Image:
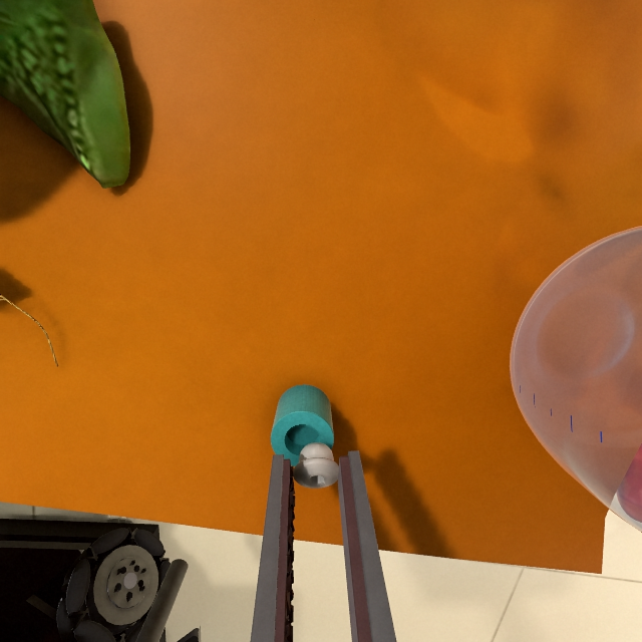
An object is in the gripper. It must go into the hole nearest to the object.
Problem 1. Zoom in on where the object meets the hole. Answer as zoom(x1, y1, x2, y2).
zoom(270, 400, 390, 520)
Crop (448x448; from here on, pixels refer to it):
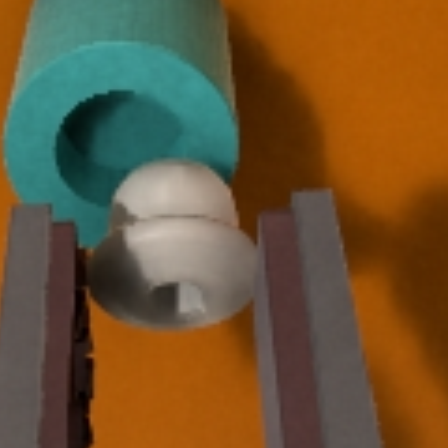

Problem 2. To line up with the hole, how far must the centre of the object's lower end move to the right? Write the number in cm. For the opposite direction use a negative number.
-0.54

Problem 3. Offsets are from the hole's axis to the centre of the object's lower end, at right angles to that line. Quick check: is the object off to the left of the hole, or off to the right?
It's off to the right.

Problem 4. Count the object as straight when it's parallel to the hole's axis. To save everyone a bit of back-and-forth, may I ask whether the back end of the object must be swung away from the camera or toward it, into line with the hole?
Toward

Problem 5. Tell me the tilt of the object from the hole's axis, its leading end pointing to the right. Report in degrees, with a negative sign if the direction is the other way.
-2

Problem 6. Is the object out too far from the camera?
Yes

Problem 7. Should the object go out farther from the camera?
No
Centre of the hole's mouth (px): (120, 151)
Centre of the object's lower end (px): (171, 187)
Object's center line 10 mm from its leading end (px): (174, 282)
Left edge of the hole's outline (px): (53, 150)
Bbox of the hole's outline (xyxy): [54, 91, 187, 209]
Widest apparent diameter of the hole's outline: 133 px
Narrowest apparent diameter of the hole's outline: 118 px
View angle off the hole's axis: 35°
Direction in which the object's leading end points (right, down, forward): [-0.04, -0.57, 0.82]
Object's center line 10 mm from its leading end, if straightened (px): (172, 254)
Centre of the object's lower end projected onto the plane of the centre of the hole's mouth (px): (171, 172)
